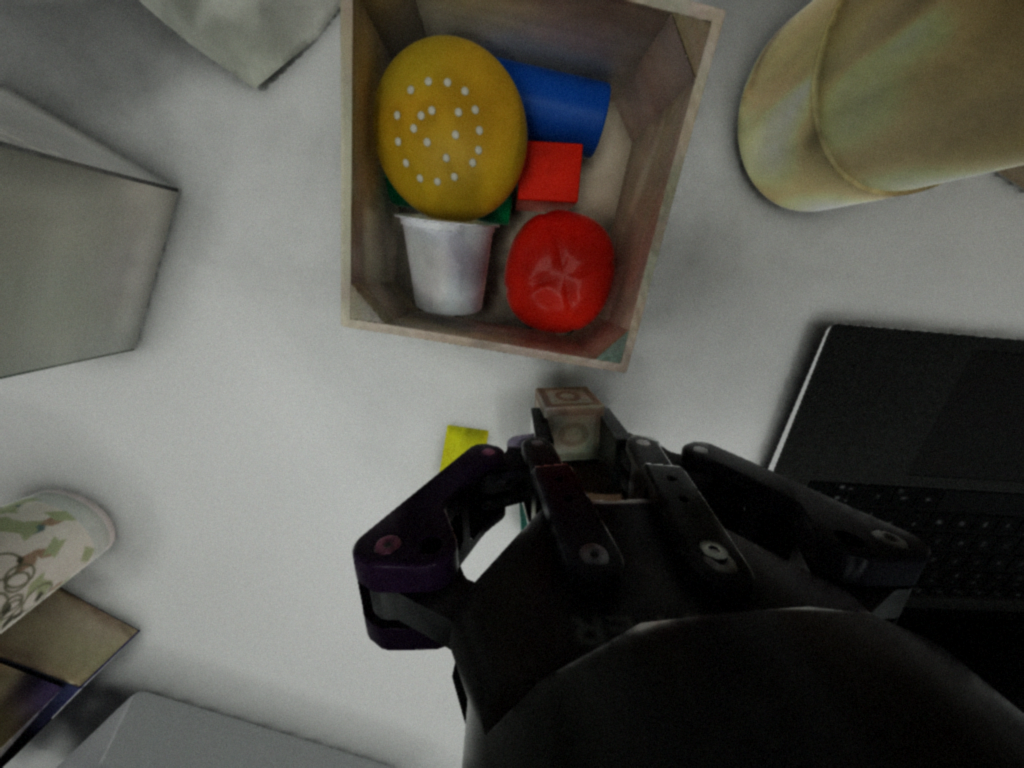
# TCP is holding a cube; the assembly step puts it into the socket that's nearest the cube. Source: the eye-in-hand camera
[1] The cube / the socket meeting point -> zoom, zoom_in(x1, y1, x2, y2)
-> zoom_in(450, 370, 650, 570)
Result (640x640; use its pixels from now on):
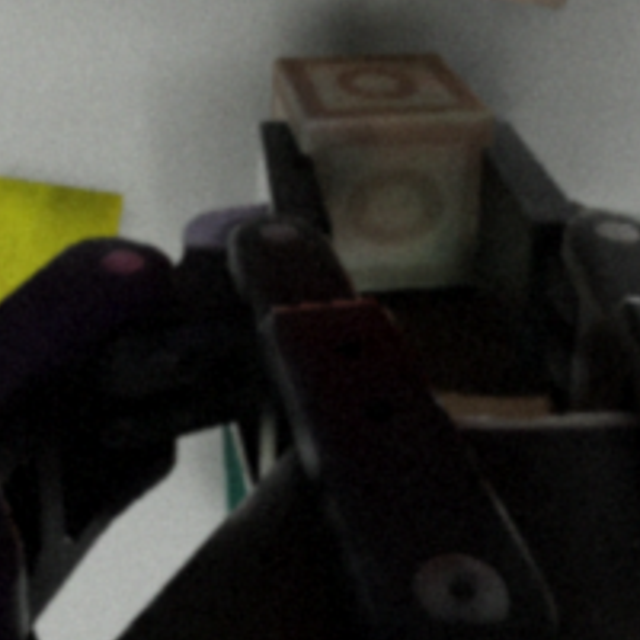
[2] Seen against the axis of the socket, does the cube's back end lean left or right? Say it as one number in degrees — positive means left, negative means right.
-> +0.3
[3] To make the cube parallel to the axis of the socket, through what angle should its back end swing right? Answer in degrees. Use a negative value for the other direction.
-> +0.3
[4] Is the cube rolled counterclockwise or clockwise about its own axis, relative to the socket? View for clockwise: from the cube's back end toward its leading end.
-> counterclockwise
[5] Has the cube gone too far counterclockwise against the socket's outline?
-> Yes
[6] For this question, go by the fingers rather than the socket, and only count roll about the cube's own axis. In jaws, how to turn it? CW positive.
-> +4.8°
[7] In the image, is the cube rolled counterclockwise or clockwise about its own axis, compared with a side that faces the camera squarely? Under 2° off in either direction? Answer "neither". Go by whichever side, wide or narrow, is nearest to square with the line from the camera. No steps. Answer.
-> counterclockwise
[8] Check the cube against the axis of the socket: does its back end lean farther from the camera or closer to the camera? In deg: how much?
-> 0.2° farther
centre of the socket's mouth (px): [455, 260]
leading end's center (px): [368, 245]
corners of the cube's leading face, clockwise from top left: [269, 209], [427, 201], [482, 286], [298, 297]
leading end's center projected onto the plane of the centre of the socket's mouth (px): [367, 257]
